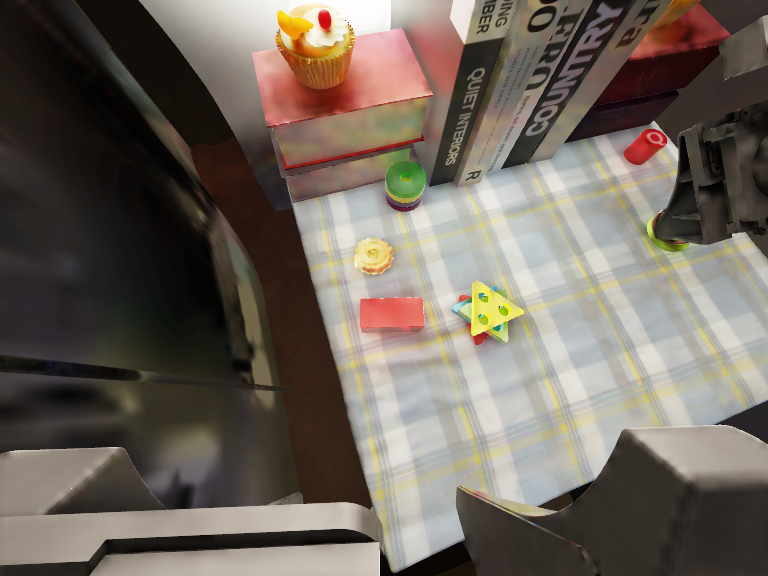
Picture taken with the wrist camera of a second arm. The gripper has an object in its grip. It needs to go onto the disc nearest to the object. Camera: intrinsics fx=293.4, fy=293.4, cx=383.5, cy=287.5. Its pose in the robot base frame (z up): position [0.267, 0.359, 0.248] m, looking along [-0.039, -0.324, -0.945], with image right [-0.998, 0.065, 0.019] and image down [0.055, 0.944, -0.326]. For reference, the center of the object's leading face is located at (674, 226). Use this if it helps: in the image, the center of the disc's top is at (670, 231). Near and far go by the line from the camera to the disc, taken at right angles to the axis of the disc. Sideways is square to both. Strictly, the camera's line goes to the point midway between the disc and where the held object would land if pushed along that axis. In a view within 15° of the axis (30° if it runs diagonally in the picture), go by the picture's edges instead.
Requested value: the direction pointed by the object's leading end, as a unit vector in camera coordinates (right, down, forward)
[0.11, 0.20, 0.97]
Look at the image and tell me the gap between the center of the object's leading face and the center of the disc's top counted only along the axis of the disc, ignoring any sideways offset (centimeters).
0.45
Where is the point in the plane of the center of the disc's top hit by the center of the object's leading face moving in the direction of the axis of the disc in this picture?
(670, 228)
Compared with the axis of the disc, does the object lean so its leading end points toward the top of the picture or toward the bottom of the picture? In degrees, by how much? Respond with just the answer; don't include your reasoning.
3.2° up
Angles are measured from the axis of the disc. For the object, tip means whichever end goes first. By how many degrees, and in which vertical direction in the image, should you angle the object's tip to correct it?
3.2° down
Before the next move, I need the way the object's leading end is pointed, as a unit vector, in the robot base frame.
[-0.14, -0.12, -0.98]
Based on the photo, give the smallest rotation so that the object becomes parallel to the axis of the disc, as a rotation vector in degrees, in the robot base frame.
[7, -8, 0]
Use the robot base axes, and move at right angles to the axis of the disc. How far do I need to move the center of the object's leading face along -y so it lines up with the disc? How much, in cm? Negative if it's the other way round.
-0.30
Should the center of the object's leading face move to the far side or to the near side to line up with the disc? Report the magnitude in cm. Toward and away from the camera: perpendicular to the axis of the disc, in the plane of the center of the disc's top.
0.19 cm to the near side
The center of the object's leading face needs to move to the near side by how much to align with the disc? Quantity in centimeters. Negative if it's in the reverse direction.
+0.19
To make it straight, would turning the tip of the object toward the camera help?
Yes
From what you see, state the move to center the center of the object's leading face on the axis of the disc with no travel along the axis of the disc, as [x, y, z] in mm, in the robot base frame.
[0.8, 3.0, 0.0]
